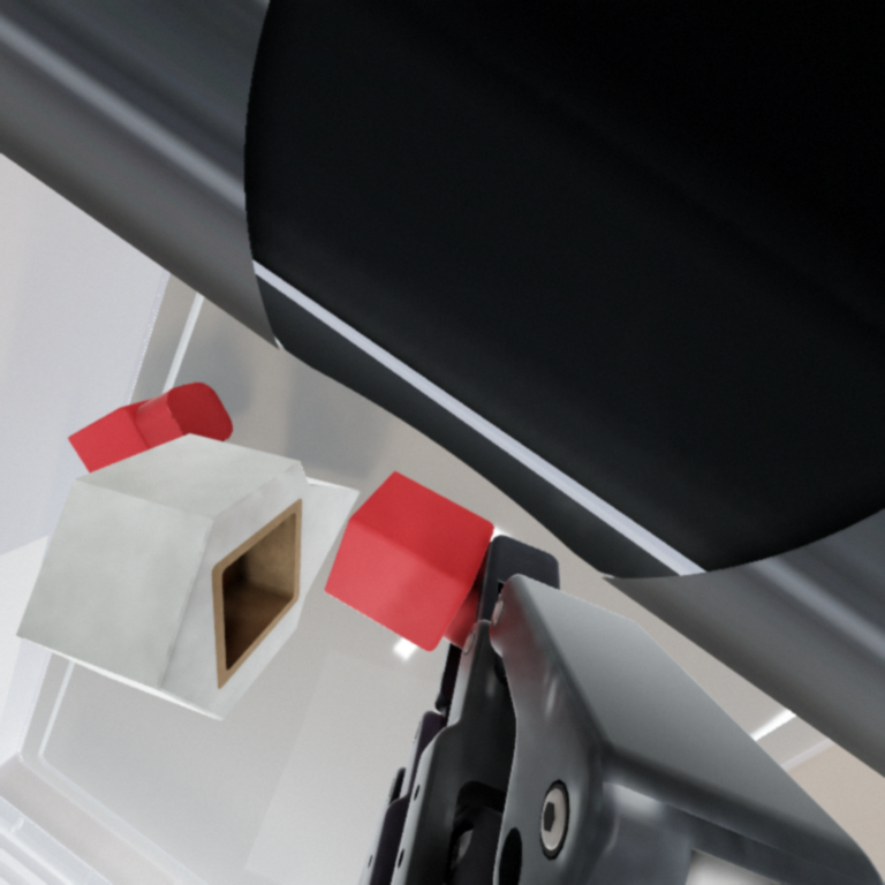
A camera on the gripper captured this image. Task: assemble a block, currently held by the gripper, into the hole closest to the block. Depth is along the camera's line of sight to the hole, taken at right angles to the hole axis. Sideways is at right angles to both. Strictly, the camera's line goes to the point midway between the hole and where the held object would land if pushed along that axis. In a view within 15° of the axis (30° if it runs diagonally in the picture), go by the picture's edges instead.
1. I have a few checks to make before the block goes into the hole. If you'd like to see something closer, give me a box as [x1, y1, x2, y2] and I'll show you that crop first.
[220, 250, 690, 720]
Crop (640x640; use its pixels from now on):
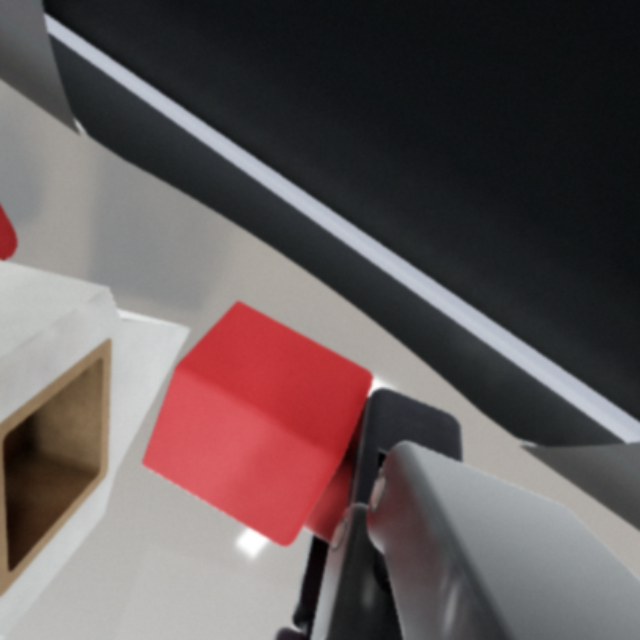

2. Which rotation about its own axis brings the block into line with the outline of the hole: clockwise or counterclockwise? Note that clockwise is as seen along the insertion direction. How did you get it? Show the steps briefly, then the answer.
Across its leading end, its midline runs from (174, 424) to (210, 328)
Matched to the hole, that would run from (171, 428) to (212, 325)
So it's rolled about 5° counterclockwise
Answer: Clockwise

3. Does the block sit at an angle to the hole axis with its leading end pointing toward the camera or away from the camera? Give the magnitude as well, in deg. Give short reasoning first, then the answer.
If it were straight, the block would be seen about 71° from end-on
It's seen about 79° from end-on
Its tail end leans 79 - 71 = 8° away from the camera, so its leading end points toward the camera
Answer: Toward, 8 degrees

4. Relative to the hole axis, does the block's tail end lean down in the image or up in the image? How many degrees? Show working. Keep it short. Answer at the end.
Leading end at (191, 379)
30 mm back along its center line: (303, 441)
If it were straight, that would be at (313, 412)
The difference has a component of 29.7 px down in the image
At about 4.51 px/mm, that's 29.7 / 4.51 = 6.6 mm
Its tail end leans asin(6.6 / 30) = 13° that way, so its leading end points up in the image
Answer: Down, 13 degrees

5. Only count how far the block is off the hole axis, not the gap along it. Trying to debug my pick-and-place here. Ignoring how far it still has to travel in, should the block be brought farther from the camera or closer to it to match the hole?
Closer

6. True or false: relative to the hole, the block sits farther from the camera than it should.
True

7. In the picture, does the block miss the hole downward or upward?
It misses upward in the picture.

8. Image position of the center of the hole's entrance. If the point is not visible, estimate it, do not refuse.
(59, 457)

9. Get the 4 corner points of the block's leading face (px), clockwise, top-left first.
(239, 297), (203, 389), (139, 467), (175, 365)

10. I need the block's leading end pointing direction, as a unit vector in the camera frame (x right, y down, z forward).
[-0.88, -0.46, 0.12]

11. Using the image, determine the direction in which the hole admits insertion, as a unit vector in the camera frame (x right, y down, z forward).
[-0.96, -0.22, 0.20]

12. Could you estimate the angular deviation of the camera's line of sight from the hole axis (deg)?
63 degrees

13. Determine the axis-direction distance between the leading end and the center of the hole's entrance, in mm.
23.9 mm

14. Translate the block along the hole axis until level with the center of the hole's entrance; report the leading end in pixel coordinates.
(100, 354)
